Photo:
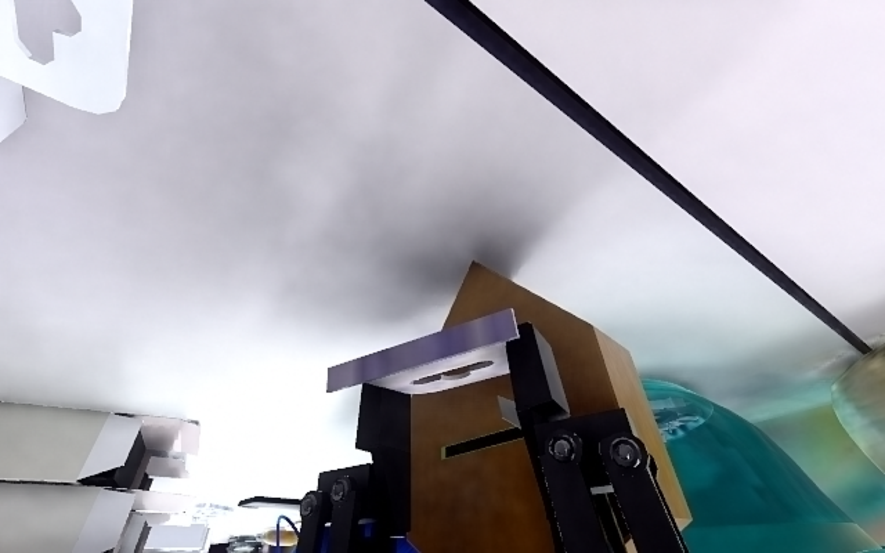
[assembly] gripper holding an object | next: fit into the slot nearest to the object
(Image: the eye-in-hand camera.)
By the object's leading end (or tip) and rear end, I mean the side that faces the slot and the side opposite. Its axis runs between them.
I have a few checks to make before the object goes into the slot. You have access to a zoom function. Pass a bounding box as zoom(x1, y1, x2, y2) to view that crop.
zoom(330, 250, 630, 550)
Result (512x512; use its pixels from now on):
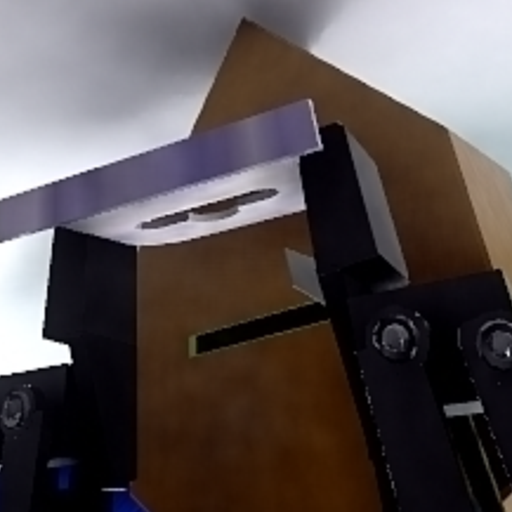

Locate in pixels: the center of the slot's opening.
(276, 323)

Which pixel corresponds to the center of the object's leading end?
(240, 222)

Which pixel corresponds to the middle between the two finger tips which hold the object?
(206, 207)

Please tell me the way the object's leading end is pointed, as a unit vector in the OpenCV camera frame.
[0.49, 0.40, 0.77]

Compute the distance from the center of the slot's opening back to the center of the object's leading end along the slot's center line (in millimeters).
18 mm

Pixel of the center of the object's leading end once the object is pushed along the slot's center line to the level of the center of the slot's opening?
(302, 245)

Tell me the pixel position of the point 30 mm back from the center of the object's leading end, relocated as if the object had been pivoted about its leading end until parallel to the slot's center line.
(108, 172)

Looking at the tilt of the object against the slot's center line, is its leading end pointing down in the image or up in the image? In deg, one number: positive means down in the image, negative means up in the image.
0

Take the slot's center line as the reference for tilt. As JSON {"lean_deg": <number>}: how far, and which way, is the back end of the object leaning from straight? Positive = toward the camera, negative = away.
{"lean_deg": 17}

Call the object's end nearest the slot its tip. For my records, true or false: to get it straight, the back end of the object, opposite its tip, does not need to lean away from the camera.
False

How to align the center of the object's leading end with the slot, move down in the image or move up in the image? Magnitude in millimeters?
Down, 15 mm

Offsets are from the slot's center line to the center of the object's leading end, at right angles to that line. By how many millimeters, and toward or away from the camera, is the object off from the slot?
2 mm toward the camera.

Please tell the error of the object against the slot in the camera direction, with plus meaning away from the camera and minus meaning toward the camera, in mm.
-2 mm

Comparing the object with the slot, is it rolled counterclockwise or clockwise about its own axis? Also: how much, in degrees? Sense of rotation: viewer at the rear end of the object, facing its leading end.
Clockwise, 1°
